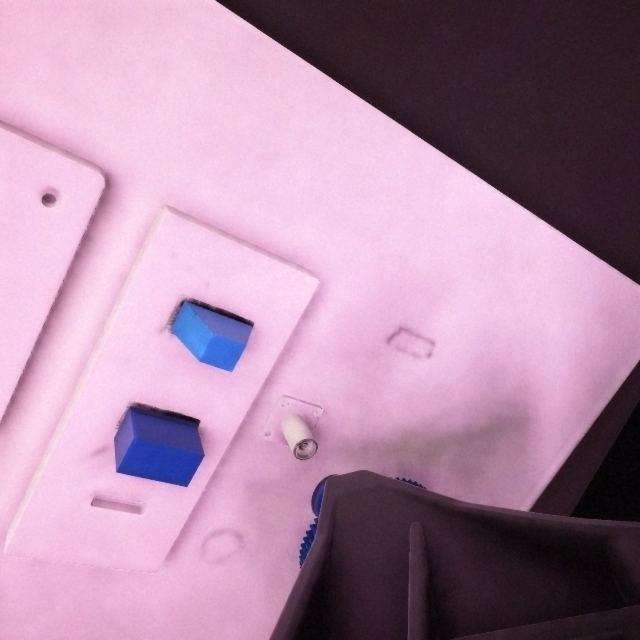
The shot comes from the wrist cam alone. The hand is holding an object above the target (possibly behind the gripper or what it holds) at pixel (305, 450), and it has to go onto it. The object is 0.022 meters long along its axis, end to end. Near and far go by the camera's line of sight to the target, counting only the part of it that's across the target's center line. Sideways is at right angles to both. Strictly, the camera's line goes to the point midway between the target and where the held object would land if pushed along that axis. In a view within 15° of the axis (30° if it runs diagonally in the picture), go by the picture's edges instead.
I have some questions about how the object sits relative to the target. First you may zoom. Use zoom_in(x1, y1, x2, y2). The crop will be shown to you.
zoom_in(270, 400, 400, 530)
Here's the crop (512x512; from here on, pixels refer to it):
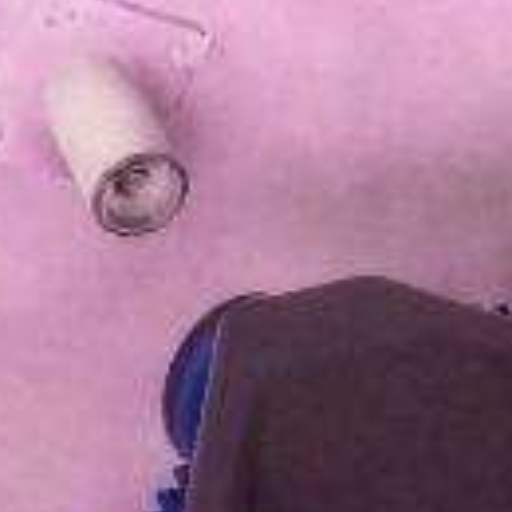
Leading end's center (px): [235, 380]
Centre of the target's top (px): [141, 198]
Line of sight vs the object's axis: 43 deg
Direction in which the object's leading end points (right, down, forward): [-0.57, -0.12, 0.81]
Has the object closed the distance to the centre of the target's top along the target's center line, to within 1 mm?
No
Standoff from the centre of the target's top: 22 mm
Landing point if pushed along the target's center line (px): [141, 201]
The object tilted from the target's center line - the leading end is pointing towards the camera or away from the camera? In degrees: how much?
Away, 9 deg
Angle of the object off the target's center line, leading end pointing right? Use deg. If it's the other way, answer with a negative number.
-20
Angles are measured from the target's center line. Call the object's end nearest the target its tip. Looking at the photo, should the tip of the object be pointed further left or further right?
It should be pointed further right.
